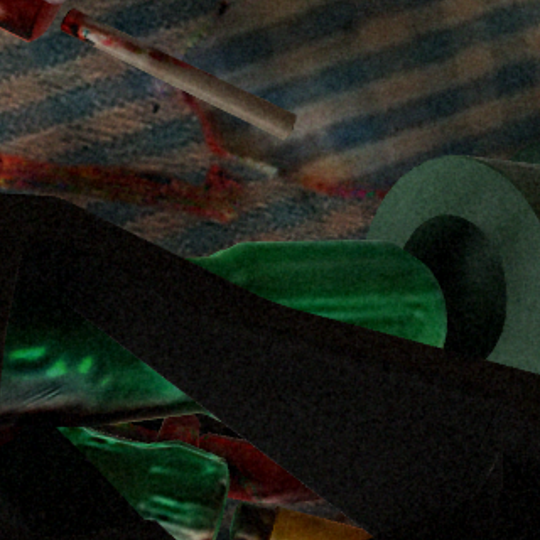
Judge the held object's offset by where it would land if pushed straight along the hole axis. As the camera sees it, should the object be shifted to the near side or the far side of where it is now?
the near side
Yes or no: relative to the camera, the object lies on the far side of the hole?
Yes
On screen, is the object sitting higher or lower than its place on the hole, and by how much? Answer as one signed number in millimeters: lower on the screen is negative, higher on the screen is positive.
-3 mm
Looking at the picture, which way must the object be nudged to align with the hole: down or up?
Up
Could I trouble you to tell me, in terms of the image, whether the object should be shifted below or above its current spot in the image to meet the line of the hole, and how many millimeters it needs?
Above, 3 mm
